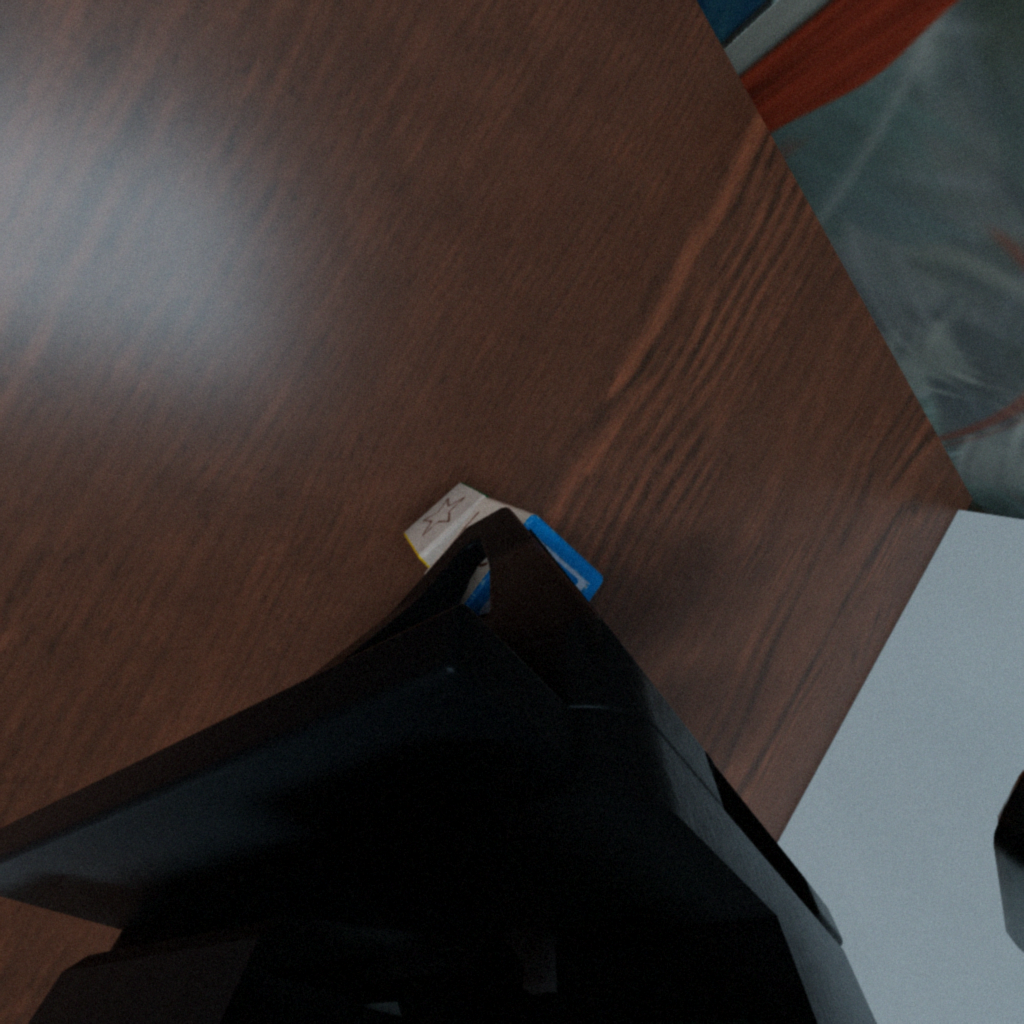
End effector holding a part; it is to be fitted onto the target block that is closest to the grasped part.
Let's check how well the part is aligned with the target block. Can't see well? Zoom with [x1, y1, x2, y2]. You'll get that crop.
[340, 420, 610, 690]
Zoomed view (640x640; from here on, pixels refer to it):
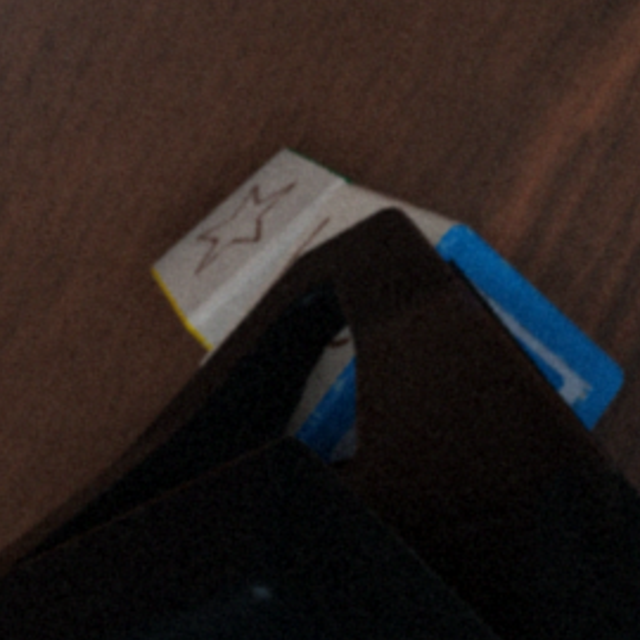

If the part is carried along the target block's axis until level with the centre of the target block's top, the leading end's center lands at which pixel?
(323,309)

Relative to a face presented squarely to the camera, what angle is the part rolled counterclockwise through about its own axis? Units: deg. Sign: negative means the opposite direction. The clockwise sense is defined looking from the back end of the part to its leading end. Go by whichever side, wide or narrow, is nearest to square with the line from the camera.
-2

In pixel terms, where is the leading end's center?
(352,336)

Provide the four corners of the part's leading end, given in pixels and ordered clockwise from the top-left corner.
(342,175), (492,307), (361,486), (190,370)

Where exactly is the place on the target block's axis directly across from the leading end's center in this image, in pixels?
(363,349)

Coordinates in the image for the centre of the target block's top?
(334,322)

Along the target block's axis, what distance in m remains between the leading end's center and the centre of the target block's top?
0.012 m

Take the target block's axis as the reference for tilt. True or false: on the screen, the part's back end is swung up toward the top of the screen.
True

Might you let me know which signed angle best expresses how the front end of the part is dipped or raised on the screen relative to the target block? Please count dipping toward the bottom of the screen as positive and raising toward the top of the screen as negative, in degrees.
+2°

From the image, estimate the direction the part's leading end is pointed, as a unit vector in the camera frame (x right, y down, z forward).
[-0.45, -0.17, 0.88]

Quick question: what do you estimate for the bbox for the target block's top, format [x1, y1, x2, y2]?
[183, 174, 466, 461]

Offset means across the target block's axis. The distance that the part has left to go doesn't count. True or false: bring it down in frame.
True

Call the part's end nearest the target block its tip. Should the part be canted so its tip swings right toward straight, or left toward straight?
Right

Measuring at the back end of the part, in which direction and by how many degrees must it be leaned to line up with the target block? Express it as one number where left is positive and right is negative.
+3°

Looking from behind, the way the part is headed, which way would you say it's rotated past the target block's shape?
Counterclockwise.
